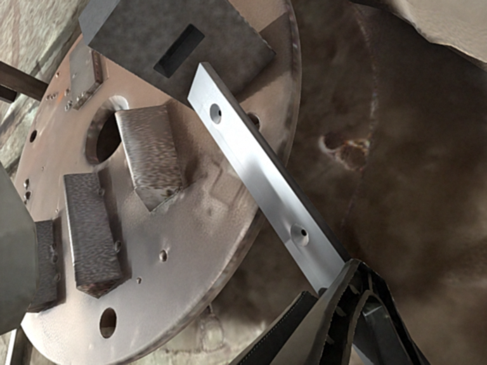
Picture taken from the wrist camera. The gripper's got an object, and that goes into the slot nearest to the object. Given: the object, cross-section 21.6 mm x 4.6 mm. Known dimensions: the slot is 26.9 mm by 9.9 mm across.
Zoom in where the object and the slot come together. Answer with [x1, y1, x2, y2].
[90, 0, 370, 280]
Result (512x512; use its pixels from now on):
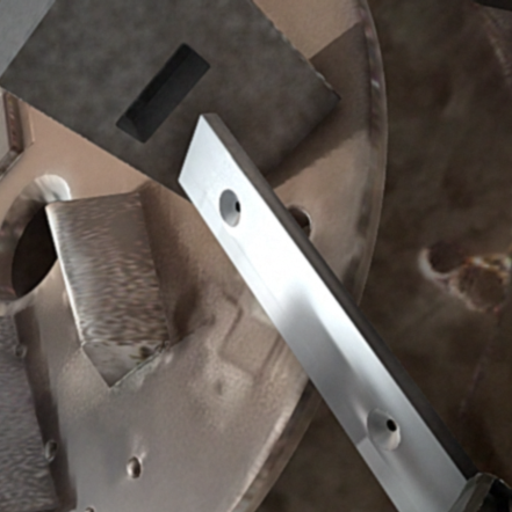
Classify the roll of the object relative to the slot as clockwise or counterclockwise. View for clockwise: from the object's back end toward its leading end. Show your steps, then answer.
Across its leading end, its midline runs from (188, 148) to (203, 146)
Matched to the slot, that would run from (190, 144) to (201, 150)
So it's rolled about 30° counterclockwise
Answer: counterclockwise
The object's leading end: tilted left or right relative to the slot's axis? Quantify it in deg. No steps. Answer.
4 degrees left
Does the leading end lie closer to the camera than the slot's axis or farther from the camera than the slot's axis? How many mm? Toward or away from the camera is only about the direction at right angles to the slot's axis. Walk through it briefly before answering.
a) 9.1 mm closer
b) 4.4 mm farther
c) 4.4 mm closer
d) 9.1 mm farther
Leading end at (196, 147), slot at (162, 95)
Gap along the axis ≈ 12.4 mm
Pushed straight in, it lands at (180, 121)
Its miss has a component of 31.6 px farther from the camera
Scale that way ≈ 3.47 px/mm
Offset = 31.6 / 3.47 = 9.1 mm
Answer: d
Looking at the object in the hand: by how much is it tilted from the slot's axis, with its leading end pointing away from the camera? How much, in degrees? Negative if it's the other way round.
-14
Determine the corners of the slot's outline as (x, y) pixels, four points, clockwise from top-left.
(183, 41), (211, 65), (143, 144), (114, 124)
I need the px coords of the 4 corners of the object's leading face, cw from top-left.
(200, 112), (216, 111), (192, 178), (177, 180)
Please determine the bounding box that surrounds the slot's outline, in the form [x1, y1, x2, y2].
[114, 41, 211, 144]
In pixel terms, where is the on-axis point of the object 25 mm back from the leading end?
(245, 218)
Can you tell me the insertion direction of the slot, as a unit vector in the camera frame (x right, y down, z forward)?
[-0.40, -0.73, 0.56]
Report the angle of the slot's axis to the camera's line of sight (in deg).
33
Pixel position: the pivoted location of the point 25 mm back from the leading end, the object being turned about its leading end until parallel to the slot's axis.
(230, 208)
